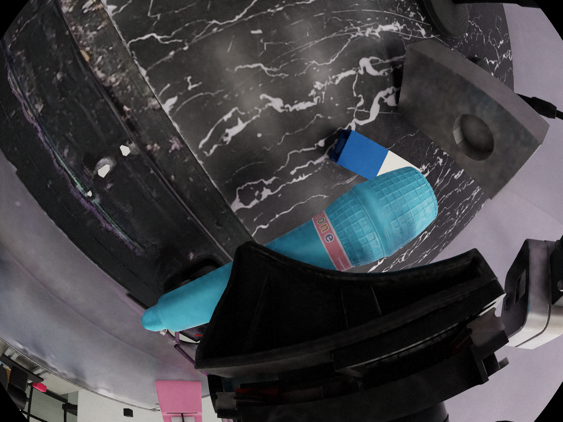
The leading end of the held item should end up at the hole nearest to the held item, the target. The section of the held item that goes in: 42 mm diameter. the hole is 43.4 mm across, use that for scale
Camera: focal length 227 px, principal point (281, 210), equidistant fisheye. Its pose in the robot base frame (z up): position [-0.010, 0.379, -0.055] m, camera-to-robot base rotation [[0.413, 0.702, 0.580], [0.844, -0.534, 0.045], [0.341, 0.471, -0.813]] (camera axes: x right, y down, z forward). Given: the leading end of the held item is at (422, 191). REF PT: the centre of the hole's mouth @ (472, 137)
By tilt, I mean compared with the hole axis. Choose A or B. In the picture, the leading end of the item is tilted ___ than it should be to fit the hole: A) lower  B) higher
A
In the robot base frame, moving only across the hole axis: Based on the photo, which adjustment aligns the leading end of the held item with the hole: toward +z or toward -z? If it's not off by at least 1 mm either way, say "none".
-z
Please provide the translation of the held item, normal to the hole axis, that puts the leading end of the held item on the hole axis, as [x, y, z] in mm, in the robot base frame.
[7.7, 0.0, -12.9]
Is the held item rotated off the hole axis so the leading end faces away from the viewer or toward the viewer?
Toward
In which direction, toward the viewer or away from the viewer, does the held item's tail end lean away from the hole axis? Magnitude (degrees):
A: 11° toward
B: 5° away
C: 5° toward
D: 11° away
D
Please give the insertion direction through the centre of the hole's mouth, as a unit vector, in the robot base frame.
[0.00, 1.00, 0.00]
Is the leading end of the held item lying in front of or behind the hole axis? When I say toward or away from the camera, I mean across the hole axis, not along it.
In front
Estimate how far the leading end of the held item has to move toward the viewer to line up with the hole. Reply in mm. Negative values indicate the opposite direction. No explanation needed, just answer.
-14
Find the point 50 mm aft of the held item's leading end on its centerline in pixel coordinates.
(353, 231)
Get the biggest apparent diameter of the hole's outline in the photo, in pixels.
51 px
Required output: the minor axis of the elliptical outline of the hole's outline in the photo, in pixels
36 px
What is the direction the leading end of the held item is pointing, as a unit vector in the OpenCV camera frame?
[0.87, -0.47, -0.18]
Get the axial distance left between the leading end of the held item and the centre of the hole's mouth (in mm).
93 mm
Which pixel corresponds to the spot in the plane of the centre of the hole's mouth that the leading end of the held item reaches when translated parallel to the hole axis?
(485, 134)
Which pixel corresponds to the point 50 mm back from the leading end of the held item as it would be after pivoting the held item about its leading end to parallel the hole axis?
(361, 239)
